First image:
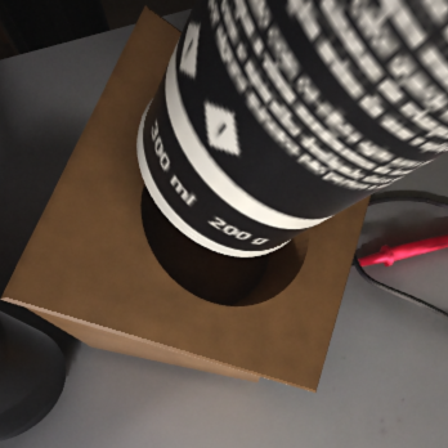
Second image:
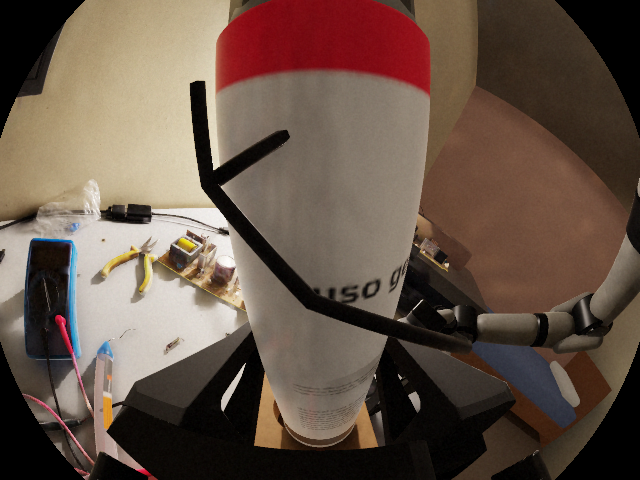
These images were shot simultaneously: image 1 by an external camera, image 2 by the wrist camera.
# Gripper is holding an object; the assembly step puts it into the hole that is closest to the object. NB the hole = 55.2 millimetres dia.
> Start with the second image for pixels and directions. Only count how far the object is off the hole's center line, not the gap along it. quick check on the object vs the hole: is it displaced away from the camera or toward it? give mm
toward the camera, 10.5 mm

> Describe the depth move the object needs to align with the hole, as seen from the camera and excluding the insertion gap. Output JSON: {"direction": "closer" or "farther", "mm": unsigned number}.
{"direction": "farther", "mm": 10.5}

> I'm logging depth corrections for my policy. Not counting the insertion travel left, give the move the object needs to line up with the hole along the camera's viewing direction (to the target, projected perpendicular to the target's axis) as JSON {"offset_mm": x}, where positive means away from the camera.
{"offset_mm": 10.5}

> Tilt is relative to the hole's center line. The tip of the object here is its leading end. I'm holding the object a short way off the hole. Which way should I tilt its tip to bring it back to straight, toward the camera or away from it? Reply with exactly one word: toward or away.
toward

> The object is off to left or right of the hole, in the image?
Right

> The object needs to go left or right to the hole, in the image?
Left

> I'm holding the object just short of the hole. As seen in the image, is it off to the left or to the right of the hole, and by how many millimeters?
To the right, 8.4 mm
